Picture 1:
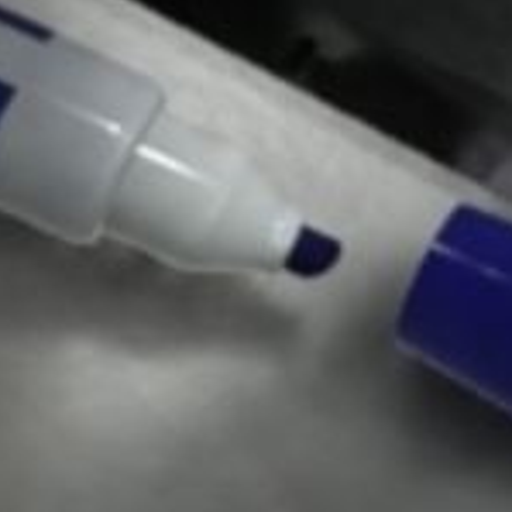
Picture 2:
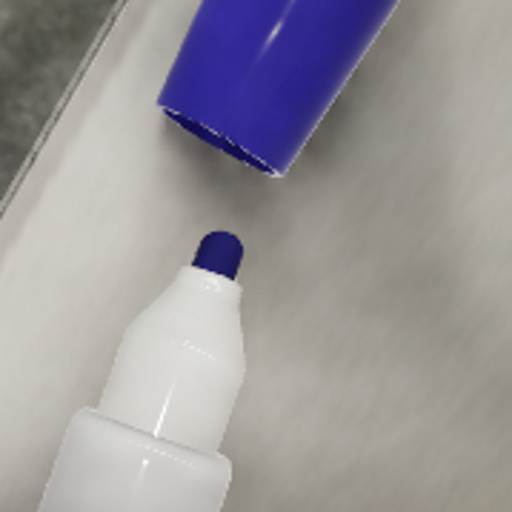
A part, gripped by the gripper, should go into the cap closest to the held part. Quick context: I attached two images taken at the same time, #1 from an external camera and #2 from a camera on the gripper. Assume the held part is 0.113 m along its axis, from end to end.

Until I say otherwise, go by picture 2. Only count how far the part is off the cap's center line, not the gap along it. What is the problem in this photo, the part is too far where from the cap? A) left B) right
B
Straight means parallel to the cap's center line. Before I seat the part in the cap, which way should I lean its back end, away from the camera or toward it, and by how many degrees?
Away from the camera, by 13 degrees.
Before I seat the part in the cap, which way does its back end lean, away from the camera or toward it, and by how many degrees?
Toward the camera, by 13 degrees.
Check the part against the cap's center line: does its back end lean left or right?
Right
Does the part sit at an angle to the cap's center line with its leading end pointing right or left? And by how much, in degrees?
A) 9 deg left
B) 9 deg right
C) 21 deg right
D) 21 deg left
A
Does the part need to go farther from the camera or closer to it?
Farther from the camera, by 2.9 mm.
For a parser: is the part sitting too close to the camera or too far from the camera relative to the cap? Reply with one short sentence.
It is too close to the camera.
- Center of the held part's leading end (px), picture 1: [337, 260]
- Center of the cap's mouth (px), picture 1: [429, 272]
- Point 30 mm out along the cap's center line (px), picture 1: [169, 145]
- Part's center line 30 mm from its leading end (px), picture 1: [53, 125]
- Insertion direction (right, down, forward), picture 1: [0.89, 0.41, -0.17]
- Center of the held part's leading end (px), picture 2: [227, 233]
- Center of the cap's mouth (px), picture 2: [218, 142]
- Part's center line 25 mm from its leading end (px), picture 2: [145, 464]
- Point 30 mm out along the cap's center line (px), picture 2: [84, 385]
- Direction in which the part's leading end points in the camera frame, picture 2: [0.34, -0.94, 0.07]
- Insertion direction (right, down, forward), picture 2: [0.49, -0.86, -0.15]
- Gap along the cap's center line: 7.8 mm
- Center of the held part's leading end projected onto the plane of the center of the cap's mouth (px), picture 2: [265, 166]
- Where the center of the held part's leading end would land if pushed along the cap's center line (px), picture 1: [408, 295]
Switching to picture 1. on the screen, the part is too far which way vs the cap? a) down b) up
a
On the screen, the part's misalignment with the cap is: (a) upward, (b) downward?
(b) downward
